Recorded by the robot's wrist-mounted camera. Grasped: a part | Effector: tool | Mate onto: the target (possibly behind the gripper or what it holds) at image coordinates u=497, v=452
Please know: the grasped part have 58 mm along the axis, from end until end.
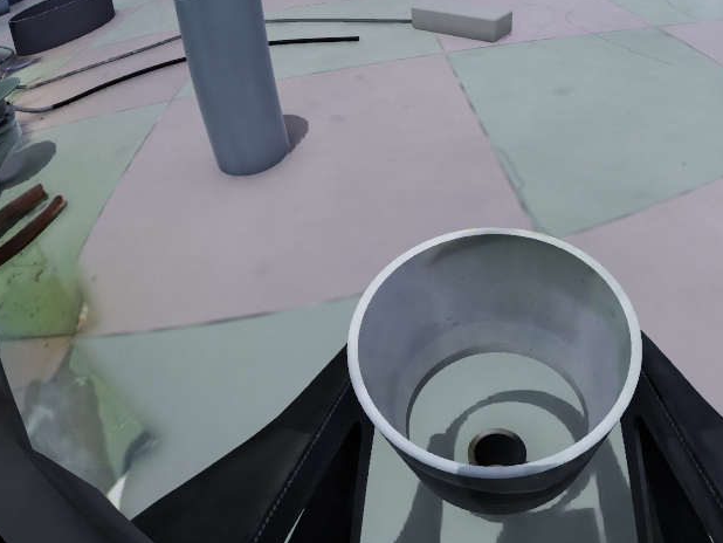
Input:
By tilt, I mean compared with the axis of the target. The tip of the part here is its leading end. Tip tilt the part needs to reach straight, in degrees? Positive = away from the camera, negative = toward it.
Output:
-5°
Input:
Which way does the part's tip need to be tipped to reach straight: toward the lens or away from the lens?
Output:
Toward the lens, by 5°.
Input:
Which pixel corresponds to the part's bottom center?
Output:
(497, 426)
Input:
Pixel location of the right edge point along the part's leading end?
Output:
(592, 423)
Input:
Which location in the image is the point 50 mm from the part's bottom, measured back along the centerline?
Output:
(494, 353)
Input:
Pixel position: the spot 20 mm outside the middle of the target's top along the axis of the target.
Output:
(497, 430)
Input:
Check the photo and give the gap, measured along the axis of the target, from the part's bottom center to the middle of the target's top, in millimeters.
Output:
16 mm
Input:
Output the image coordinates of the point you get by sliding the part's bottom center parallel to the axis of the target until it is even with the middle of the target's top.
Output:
(497, 444)
